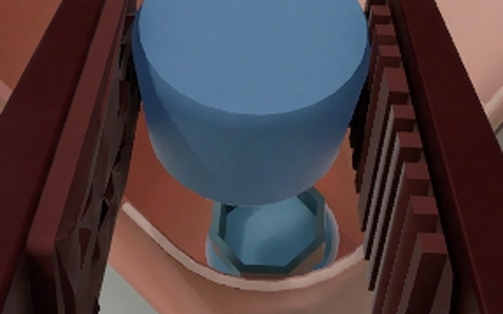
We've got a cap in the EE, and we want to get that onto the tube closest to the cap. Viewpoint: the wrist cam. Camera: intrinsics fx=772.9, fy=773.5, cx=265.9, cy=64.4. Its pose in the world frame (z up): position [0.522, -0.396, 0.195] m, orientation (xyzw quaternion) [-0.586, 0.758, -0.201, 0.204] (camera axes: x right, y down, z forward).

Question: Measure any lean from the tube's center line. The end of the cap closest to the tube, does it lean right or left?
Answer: It leans left.
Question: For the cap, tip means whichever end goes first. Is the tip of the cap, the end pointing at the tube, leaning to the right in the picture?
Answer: No
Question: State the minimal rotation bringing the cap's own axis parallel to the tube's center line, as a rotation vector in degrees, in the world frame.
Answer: [-9, -4, 0]
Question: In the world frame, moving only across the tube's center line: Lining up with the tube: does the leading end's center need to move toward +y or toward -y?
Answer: -y
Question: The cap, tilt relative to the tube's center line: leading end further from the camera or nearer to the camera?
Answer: Nearer
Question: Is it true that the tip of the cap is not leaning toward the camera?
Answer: No
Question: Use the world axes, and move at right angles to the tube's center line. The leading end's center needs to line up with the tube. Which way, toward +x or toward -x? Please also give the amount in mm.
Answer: 0 mm
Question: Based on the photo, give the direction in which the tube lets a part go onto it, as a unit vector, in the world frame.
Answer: [0.00, 0.00, -1.00]
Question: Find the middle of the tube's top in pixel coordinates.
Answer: (267, 217)
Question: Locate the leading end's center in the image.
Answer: (245, 127)
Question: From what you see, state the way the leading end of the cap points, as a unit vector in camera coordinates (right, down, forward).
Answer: [-0.06, 0.64, 0.77]
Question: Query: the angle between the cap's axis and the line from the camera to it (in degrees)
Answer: 35
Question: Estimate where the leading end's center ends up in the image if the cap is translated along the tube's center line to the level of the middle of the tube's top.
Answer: (264, 220)
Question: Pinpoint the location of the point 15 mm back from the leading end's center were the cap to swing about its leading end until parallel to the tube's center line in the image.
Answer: (233, 67)
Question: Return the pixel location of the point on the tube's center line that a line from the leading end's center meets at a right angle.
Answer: (250, 123)
